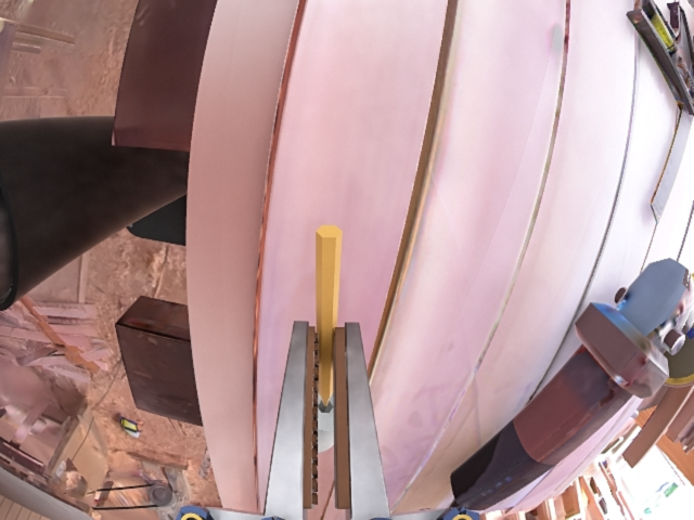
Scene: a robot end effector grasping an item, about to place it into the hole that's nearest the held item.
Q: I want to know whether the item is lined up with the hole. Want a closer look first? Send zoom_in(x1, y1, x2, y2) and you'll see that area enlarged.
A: zoom_in(270, 350, 380, 460)
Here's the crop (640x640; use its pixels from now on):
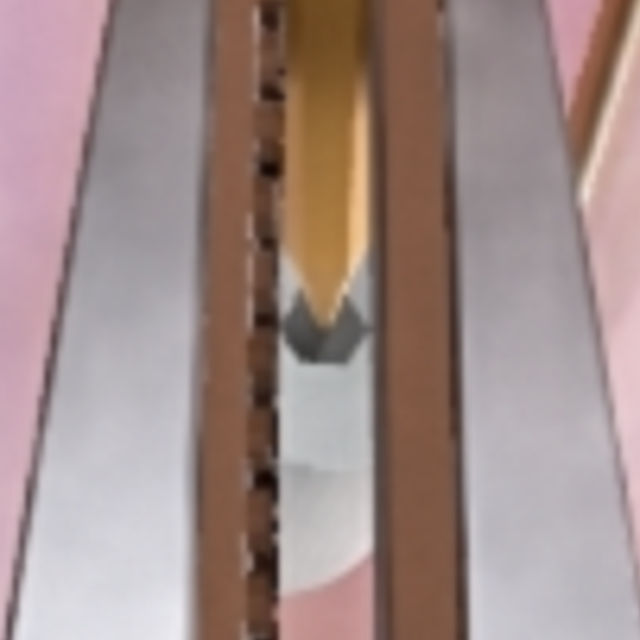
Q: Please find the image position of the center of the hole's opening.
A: (322, 327)
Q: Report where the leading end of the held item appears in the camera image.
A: (323, 324)
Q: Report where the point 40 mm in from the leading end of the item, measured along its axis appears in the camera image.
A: (327, 29)
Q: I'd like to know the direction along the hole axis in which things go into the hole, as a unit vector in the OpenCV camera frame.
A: [-0.22, 0.78, 0.59]
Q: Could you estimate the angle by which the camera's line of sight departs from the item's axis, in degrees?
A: 26°
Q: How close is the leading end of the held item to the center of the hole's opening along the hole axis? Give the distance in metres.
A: 0.0004 m
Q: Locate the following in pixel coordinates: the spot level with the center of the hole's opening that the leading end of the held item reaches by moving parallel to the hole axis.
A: (322, 326)
